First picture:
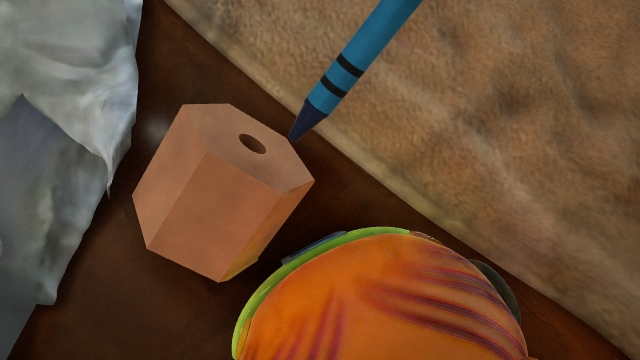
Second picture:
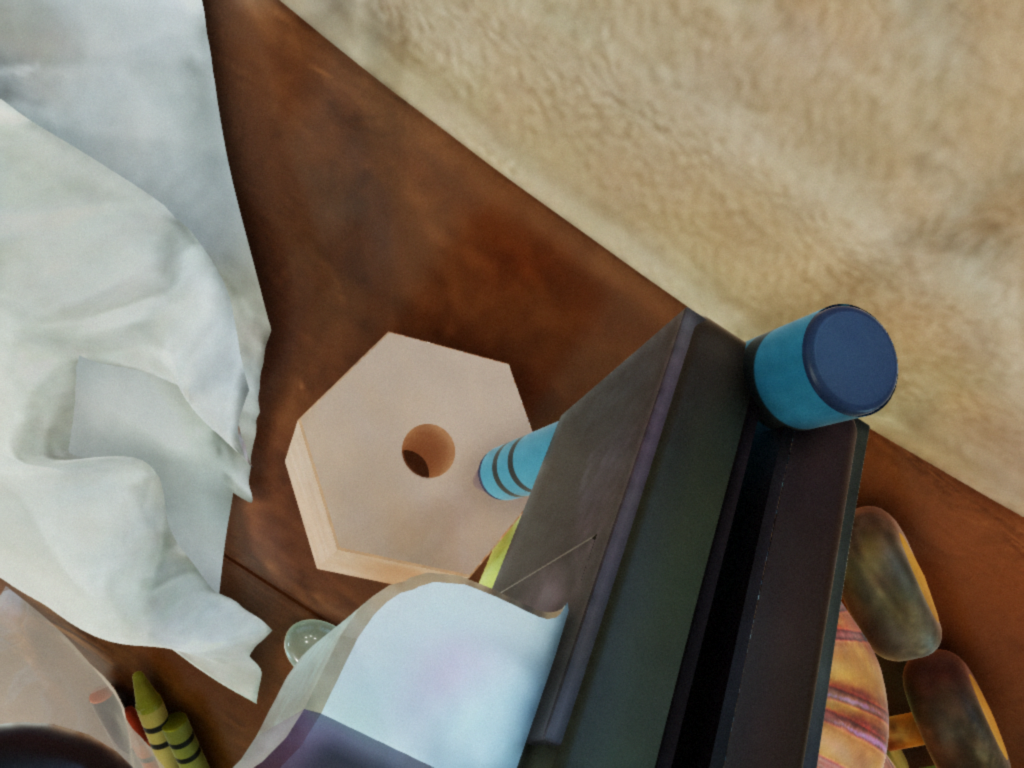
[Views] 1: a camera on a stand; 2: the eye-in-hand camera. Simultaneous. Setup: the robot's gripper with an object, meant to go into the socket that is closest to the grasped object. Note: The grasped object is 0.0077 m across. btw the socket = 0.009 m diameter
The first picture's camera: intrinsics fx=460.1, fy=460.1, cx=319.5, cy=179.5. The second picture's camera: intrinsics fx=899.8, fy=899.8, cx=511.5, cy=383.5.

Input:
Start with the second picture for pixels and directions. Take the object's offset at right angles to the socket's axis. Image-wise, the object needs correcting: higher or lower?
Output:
Higher
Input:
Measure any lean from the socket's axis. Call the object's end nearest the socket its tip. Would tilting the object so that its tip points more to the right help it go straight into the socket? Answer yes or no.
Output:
yes
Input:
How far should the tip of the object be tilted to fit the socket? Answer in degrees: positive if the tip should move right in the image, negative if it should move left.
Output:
+2°
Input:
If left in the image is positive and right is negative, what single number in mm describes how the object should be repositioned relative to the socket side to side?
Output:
+6.4 mm
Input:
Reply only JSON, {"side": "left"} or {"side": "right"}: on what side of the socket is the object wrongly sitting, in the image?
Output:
{"side": "right"}
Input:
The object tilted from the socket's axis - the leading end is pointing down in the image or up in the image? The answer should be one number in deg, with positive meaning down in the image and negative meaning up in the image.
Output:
-5
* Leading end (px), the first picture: (291, 139)
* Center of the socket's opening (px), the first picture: (252, 143)
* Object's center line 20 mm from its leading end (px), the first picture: (337, 81)
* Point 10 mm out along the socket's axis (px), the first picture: (271, 115)
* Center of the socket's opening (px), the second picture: (428, 450)
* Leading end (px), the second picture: (480, 481)
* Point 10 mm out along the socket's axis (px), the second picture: (442, 436)
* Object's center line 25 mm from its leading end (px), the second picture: (537, 462)
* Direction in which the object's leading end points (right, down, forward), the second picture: [-0.32, 0.20, 0.93]
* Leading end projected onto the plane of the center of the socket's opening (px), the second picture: (466, 490)
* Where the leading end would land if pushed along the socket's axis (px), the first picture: (274, 164)
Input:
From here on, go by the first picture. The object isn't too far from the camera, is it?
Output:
No, it isn't.
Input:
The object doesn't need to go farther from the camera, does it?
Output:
Yes, it does.
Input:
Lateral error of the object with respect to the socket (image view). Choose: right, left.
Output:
Right
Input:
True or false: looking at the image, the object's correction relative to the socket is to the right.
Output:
False
